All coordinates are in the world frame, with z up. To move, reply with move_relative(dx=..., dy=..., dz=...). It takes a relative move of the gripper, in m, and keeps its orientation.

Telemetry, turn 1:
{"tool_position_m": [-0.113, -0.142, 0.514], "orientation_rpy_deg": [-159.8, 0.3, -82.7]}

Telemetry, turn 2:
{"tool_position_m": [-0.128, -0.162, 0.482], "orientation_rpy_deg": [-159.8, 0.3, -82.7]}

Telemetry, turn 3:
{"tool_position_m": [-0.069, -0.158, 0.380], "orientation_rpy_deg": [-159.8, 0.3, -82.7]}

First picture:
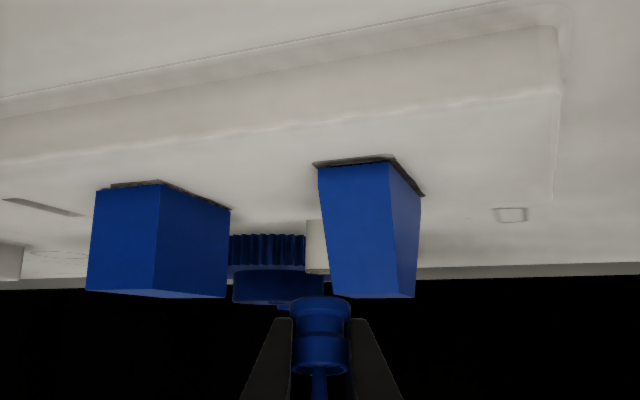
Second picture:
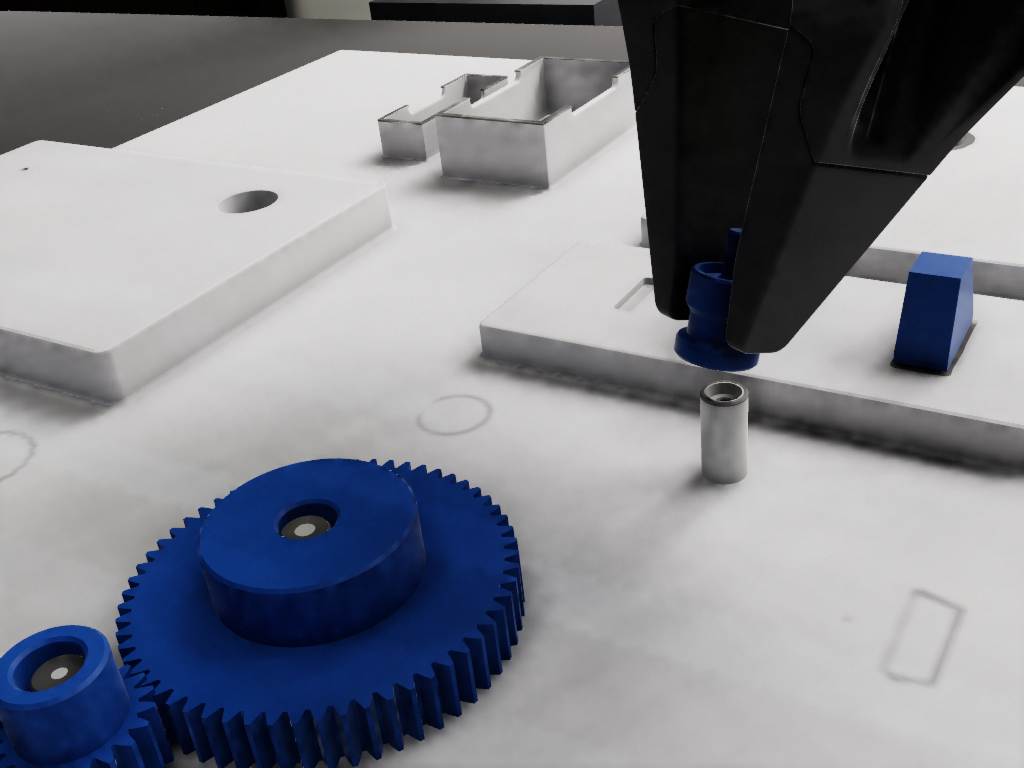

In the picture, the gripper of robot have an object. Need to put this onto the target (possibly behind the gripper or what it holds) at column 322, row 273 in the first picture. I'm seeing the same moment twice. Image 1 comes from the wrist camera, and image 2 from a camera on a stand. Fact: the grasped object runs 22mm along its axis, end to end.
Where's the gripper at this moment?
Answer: [-0.069, -0.158, 0.380]
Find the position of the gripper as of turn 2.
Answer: [-0.128, -0.162, 0.482]
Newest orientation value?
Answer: [-159.8, 0.3, -82.7]
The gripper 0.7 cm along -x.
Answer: move_relative(dx=-0.007, dy=0.000, dz=0.000)
